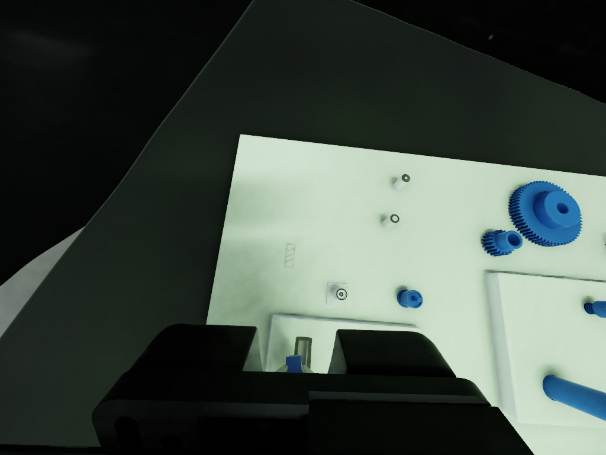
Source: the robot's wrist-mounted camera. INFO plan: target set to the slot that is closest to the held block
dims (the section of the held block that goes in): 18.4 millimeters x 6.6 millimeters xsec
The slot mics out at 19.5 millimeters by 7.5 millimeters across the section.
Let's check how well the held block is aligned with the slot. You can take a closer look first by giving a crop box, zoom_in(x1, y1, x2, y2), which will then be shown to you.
zoom_in(230, 330, 330, 430)
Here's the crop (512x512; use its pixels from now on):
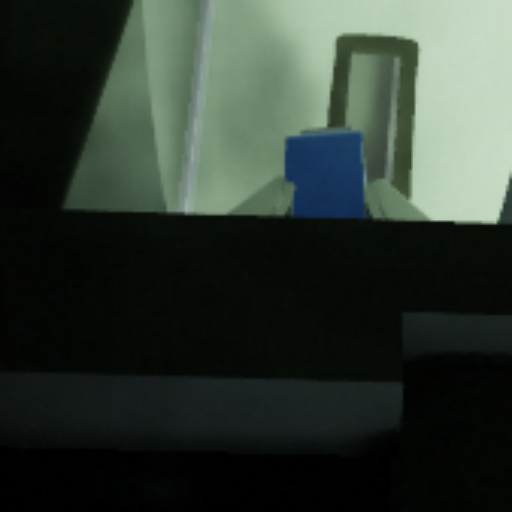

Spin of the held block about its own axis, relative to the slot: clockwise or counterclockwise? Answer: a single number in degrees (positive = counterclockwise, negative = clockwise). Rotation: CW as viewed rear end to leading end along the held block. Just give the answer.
9

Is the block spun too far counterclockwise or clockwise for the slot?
Counterclockwise

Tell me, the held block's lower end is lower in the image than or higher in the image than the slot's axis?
lower

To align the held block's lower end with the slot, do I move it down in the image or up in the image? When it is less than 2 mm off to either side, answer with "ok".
up

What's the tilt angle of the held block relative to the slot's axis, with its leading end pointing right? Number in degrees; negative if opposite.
3

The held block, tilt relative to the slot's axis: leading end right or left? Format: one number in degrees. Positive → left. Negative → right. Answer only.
-3

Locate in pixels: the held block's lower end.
(330, 206)

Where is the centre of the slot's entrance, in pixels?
(371, 128)

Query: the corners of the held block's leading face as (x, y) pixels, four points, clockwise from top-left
(301, 129), (351, 125), (360, 285), (308, 289)

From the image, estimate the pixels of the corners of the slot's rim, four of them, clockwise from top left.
(351, 52), (402, 56), (391, 206), (338, 202)

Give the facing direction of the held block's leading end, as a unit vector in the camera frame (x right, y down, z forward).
[-0.02, 0.29, 0.96]

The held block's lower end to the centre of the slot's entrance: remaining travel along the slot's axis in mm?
Hard to tell from nearly end-on: about 8 to 29 mm. A look from the side would help.

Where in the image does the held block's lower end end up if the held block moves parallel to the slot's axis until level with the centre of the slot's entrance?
(326, 173)
